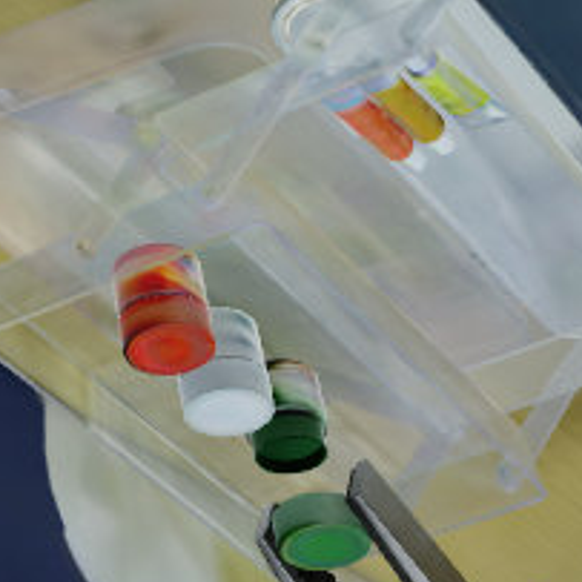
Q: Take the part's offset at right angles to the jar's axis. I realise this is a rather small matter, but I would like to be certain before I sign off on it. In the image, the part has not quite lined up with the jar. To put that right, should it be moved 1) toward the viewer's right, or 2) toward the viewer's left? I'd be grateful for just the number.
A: 2

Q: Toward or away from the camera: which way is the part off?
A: Toward the camera

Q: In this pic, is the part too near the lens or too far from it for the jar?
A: Too near
